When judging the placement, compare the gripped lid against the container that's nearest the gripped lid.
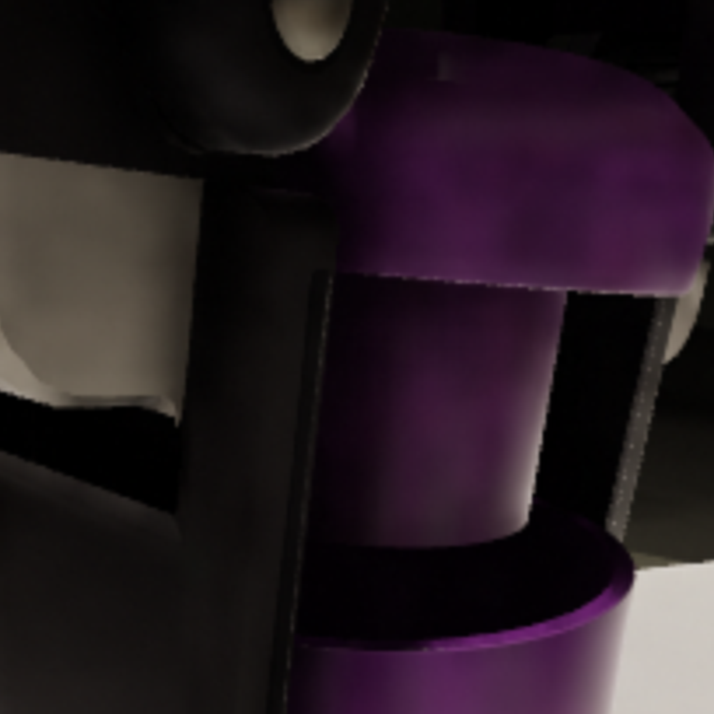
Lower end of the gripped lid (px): (345, 491)
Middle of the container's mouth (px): (357, 537)
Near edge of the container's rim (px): (354, 639)
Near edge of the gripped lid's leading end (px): (342, 544)
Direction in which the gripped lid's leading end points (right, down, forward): [-0.08, 0.93, 0.35]
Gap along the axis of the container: 3.1 mm
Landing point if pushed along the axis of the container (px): (344, 528)
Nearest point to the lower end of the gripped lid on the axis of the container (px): (359, 499)
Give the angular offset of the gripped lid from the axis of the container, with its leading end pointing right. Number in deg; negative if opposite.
-4
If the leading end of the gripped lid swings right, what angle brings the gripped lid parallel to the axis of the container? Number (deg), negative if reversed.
4
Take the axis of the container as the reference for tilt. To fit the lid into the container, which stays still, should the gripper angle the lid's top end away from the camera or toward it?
Angle the top end 2 degrees toward the camera.
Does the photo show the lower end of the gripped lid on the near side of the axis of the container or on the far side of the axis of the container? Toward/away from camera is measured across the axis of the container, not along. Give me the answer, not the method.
Far side
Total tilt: 4 degrees
